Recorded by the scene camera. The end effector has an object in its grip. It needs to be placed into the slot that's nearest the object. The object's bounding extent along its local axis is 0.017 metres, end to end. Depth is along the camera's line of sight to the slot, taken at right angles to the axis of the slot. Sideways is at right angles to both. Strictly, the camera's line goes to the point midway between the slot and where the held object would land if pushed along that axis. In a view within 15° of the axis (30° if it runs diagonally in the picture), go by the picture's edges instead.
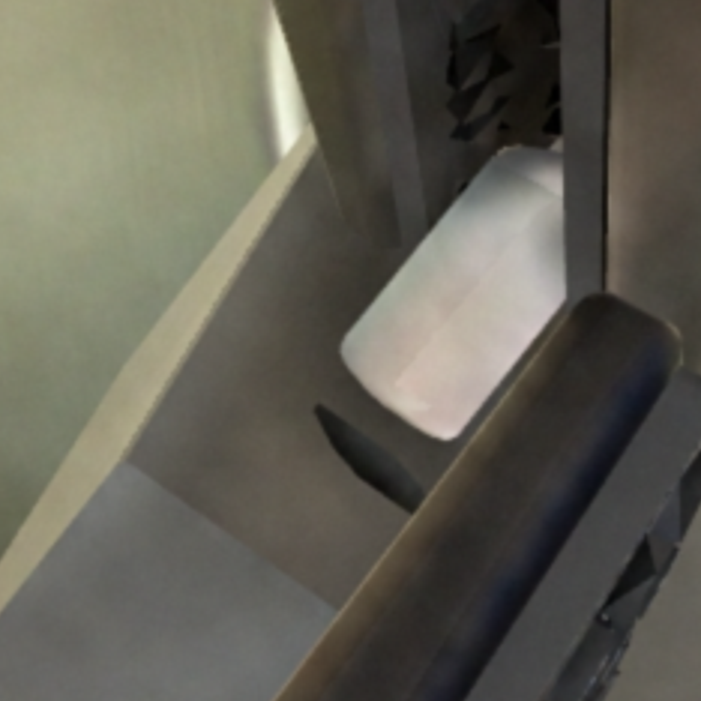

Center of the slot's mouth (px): [376, 466]
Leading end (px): [386, 403]
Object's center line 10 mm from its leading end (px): [502, 262]
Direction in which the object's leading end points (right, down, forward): [-0.41, 0.60, 0.69]
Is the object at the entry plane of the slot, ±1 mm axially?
No
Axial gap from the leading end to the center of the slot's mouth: 3.7 mm
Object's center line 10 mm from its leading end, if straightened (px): [505, 265]
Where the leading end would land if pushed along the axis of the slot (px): [345, 451]
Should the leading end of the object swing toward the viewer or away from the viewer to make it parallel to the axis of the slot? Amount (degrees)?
0 degrees
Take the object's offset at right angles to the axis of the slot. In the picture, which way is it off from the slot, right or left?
left
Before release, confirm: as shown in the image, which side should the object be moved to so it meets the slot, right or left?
Right
